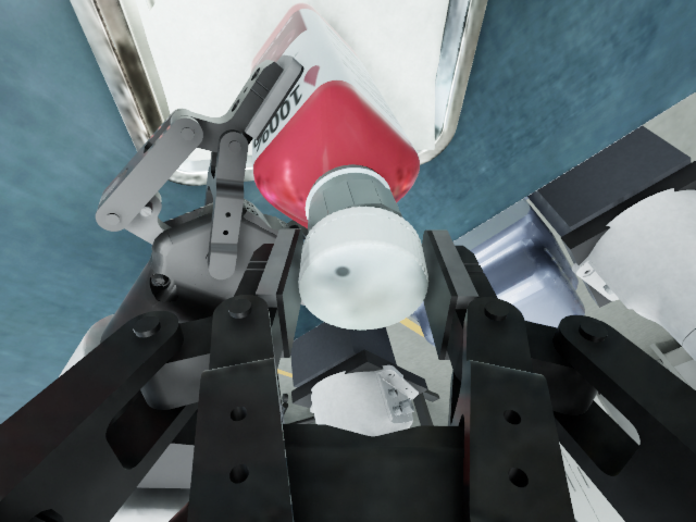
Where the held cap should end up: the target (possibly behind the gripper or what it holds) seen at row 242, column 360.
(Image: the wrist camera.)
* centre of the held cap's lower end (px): (361, 254)
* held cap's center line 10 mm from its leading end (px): (362, 275)
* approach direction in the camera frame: [-0.18, -0.72, 0.67]
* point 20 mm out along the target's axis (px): (372, 285)
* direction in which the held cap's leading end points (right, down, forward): [0.00, -0.68, 0.73]
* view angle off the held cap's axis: 42°
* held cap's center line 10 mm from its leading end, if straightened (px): (367, 276)
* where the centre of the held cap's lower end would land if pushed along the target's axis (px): (358, 242)
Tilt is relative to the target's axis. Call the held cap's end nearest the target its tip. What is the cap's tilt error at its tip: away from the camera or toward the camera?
The tip is off by 6° away from the camera.
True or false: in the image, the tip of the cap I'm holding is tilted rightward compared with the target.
True
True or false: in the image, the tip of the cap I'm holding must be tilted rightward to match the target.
False
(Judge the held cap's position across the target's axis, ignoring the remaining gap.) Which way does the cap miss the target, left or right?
left
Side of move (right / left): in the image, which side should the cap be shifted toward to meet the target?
Right
